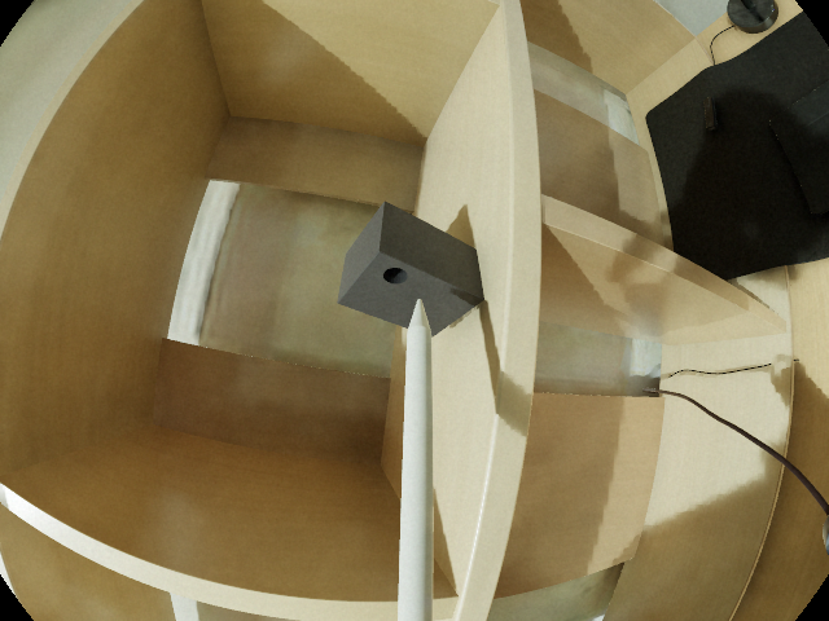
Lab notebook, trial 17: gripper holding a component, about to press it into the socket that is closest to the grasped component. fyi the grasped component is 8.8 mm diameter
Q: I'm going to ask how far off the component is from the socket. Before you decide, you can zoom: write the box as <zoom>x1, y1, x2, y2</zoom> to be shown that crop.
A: <zoom>350, 230, 480, 360</zoom>
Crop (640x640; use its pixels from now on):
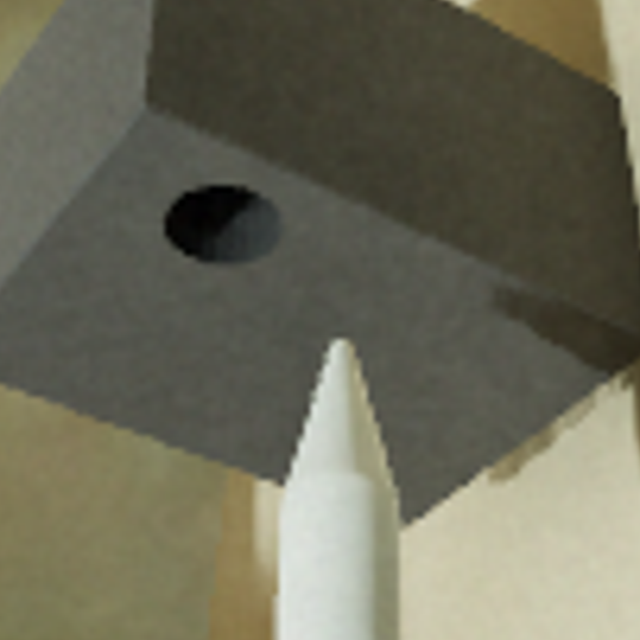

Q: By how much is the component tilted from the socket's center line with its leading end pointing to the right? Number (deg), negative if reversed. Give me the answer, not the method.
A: 1

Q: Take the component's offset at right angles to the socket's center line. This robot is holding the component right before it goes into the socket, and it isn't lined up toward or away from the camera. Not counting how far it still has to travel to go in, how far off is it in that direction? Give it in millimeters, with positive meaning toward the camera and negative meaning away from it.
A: +1.8 mm

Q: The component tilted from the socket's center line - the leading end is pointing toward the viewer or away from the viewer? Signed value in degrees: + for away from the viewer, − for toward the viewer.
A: 7

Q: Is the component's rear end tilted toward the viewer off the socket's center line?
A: Yes

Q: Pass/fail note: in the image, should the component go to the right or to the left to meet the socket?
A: To the left

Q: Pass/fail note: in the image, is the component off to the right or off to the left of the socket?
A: Off to the right
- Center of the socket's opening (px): (224, 226)
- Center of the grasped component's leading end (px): (342, 344)
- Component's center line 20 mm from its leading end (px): (340, 541)
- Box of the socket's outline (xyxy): [163, 185, 284, 265]
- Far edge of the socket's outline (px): (224, 265)
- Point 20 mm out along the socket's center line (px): (214, 416)
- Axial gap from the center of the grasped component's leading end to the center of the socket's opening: 13.9 mm
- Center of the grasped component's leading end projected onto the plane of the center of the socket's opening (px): (341, 214)
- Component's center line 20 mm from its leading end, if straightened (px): (343, 559)
